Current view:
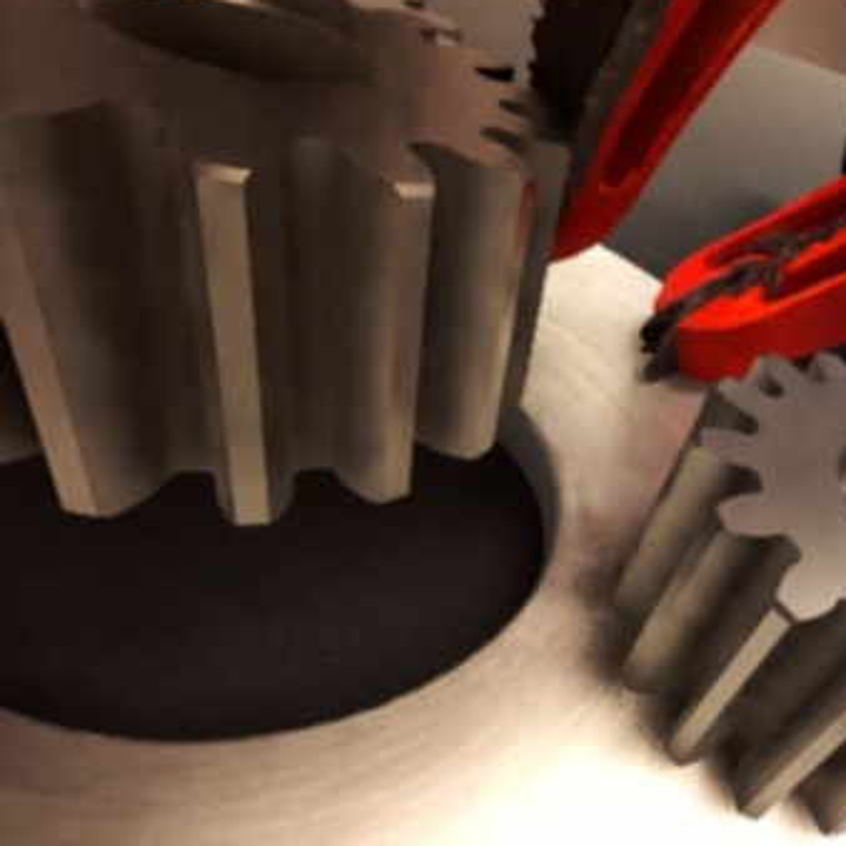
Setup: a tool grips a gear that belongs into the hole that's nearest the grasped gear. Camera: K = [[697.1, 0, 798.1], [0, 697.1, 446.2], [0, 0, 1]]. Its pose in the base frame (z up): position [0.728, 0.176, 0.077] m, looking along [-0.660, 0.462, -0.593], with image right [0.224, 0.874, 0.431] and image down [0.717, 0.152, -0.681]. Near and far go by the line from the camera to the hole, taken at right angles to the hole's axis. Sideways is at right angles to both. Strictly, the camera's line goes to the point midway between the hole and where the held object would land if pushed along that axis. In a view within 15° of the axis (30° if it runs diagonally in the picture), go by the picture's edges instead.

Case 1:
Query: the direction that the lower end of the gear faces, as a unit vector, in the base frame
[0.08, 0.05, -1.00]
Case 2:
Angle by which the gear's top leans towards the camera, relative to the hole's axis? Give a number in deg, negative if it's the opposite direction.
-5
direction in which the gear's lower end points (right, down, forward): [-0.37, 0.74, 0.56]
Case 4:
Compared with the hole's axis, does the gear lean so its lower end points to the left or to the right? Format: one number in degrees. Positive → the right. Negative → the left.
2
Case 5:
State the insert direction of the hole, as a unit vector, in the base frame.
[0.00, 0.00, -1.00]
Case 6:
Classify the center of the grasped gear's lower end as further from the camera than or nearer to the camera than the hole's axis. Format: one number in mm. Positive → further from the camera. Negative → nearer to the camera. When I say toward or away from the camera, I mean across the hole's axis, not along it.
3.7
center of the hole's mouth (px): [289, 479]
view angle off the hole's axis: 41°
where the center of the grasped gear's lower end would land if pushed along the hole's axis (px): [268, 451]
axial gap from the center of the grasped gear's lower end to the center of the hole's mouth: 13.3 mm
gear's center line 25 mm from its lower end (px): [243, 41]
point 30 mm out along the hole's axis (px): [288, 204]
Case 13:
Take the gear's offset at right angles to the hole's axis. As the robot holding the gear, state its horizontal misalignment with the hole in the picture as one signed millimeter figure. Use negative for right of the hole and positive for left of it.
+1.6 mm
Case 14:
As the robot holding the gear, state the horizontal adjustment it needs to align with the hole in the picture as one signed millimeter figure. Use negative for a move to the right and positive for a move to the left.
-1.6 mm
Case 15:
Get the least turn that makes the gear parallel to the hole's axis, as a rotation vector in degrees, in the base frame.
[-3, 4, 0]
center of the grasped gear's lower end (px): [264, 347]
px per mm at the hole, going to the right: 12.8
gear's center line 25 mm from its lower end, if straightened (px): [256, 57]
